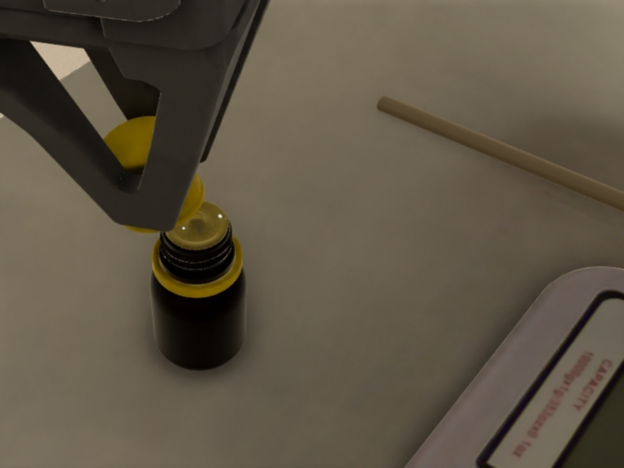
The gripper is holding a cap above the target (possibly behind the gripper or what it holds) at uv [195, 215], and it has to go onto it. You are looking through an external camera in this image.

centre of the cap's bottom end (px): (160, 201)
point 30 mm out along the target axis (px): (192, 124)
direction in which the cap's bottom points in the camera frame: [0.18, 0.70, 0.69]
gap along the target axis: 4.1 mm
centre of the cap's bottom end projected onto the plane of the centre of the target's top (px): (161, 212)
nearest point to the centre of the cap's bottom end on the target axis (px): (195, 203)

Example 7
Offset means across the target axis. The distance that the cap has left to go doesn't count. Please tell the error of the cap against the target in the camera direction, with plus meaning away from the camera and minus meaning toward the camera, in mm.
+1.4 mm

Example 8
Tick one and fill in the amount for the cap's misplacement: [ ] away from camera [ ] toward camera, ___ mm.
Away from camera, 1.4 mm

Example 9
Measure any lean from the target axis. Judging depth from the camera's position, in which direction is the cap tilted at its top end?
Away from the camera's position

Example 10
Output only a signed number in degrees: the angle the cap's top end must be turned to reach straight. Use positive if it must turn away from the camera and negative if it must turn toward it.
-6

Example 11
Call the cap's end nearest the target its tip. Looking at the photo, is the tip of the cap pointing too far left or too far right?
It's pointing too far right.

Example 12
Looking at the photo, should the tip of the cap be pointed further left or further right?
It should be pointed further left.
